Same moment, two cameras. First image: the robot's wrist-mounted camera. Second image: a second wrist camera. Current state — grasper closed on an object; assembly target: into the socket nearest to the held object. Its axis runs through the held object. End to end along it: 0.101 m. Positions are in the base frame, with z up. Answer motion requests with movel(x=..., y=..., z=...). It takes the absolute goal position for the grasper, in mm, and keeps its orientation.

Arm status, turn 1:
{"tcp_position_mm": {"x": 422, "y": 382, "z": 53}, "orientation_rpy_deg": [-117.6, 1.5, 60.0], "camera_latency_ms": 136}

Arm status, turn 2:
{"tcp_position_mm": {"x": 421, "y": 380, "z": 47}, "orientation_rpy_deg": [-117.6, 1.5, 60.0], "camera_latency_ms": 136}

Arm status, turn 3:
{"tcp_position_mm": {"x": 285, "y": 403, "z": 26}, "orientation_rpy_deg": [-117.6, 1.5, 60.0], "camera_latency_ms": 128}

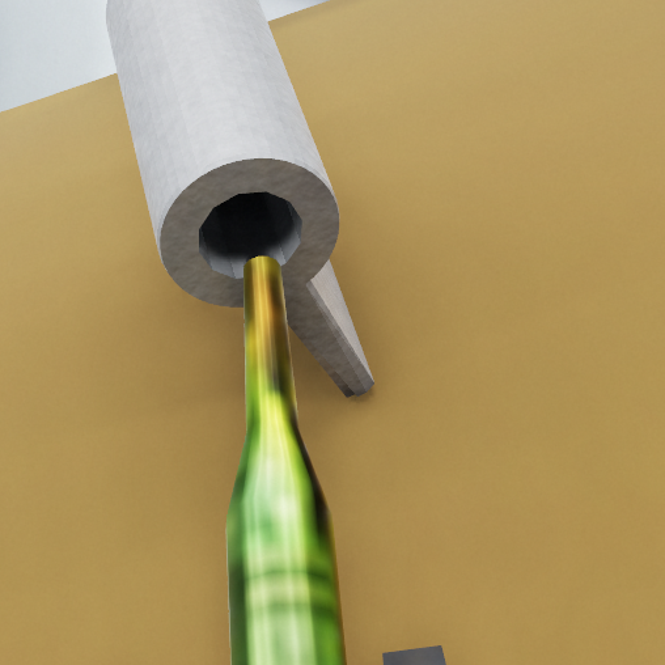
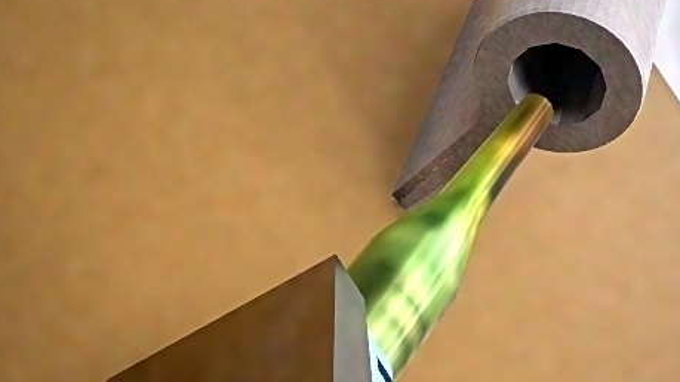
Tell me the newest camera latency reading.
128 ms
